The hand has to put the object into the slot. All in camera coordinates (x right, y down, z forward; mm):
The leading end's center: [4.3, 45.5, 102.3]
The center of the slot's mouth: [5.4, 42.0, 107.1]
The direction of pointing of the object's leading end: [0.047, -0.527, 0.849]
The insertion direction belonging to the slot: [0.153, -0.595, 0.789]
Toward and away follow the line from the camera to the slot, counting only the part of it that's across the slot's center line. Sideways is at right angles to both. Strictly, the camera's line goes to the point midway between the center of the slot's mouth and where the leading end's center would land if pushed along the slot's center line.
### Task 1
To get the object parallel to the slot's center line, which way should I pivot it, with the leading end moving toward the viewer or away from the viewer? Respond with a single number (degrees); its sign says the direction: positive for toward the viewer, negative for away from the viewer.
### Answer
5
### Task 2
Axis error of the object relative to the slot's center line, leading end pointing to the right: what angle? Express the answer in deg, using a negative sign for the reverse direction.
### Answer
-6
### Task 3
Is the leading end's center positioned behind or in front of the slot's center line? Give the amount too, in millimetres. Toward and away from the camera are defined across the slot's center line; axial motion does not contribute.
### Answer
0.1 mm in front
